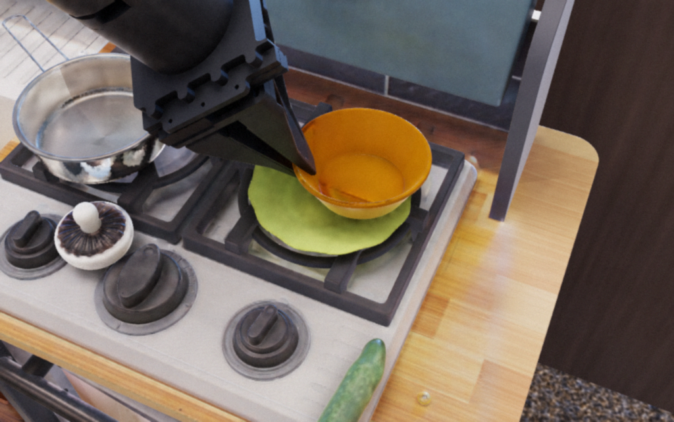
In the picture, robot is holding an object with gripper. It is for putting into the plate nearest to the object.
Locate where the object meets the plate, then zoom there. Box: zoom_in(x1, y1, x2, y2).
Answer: zoom_in(210, 30, 590, 410)
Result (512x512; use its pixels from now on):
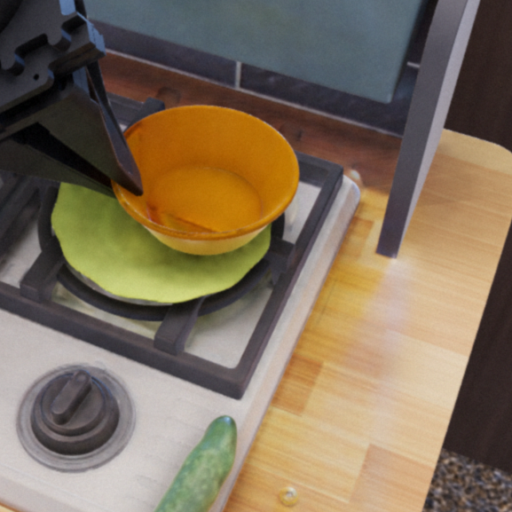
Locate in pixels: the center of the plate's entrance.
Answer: (168, 209)
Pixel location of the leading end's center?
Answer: (203, 211)
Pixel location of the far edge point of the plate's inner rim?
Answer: (169, 144)
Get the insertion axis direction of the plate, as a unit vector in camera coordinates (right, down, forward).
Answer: [0.01, 0.63, 0.78]
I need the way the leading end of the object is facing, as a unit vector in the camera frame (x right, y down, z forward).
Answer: [0.02, 0.68, 0.73]
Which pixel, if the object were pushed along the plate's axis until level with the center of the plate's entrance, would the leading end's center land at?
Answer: (203, 218)
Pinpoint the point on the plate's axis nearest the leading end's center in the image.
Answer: (167, 201)
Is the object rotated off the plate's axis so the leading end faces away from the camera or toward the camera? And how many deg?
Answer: Toward, 4°
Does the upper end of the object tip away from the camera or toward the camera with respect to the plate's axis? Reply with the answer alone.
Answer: Away
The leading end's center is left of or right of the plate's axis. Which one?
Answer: Right
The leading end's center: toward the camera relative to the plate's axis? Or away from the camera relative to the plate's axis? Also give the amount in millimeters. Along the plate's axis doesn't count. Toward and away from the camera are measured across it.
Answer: Toward, 5.5 mm
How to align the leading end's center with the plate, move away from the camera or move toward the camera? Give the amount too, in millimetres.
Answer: Away, 5.5 mm
